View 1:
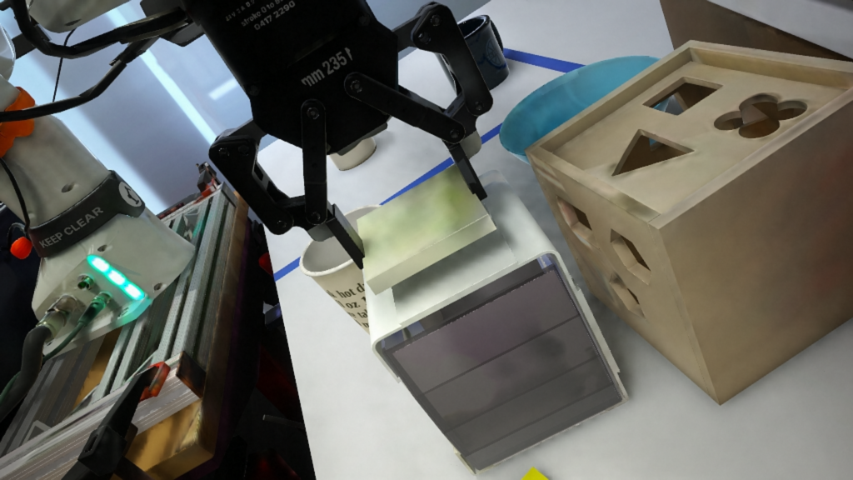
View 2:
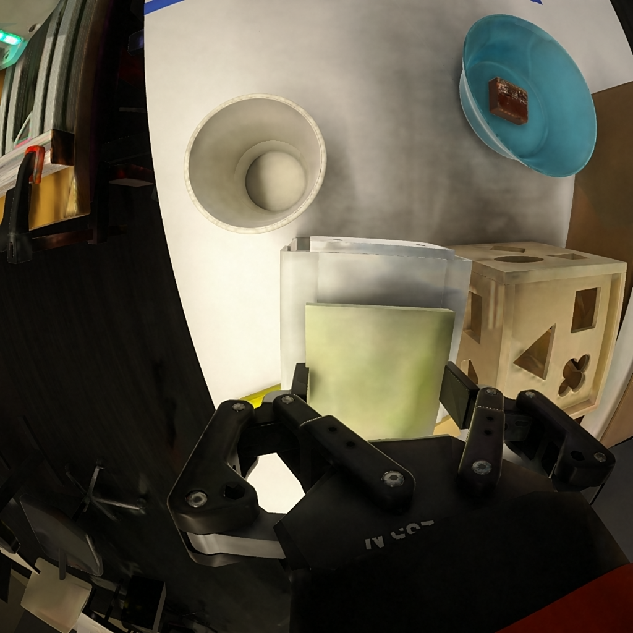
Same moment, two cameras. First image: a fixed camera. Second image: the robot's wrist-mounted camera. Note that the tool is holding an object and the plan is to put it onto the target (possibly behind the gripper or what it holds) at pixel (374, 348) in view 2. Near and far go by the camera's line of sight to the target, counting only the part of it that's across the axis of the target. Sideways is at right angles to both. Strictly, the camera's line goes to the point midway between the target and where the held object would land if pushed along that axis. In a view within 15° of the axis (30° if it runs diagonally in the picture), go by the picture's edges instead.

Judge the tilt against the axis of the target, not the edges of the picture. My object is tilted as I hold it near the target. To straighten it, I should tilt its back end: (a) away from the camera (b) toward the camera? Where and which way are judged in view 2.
a
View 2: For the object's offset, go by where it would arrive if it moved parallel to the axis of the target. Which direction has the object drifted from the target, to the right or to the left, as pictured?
It has drifted to the left.
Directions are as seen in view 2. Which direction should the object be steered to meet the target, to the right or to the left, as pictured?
It should be steered to the right.
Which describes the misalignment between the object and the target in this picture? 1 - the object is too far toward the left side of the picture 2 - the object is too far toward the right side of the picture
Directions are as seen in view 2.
1
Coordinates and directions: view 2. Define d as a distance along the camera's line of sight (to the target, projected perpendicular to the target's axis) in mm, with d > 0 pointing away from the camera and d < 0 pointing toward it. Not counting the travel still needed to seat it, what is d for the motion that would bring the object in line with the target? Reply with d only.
-7.6
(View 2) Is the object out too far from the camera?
Yes
